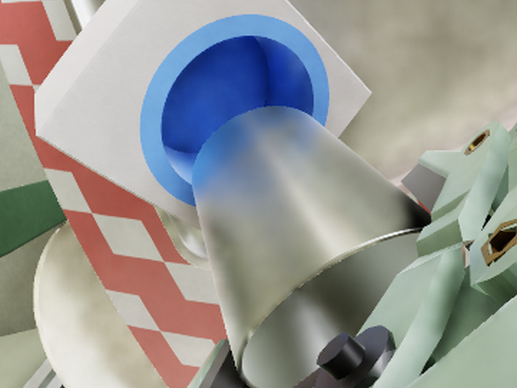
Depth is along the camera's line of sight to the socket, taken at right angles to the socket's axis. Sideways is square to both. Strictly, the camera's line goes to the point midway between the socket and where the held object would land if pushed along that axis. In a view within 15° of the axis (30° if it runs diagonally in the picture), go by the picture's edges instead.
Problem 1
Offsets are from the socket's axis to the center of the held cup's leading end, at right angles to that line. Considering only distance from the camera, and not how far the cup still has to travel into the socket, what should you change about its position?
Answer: Move it closer to the camera
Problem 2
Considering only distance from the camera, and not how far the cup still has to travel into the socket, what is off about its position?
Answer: It is too far from the camera
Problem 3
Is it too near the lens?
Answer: No
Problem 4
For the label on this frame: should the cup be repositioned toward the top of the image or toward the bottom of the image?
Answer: Top
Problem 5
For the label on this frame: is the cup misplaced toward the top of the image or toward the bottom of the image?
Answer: Bottom
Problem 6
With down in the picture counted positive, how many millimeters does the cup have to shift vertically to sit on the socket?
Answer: -9.3 mm
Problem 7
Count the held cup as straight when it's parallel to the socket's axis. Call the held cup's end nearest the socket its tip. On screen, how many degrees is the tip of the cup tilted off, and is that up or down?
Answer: 10°, up
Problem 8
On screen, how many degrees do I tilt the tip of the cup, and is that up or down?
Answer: 10°, down
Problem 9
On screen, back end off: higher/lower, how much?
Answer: Lower, 10°
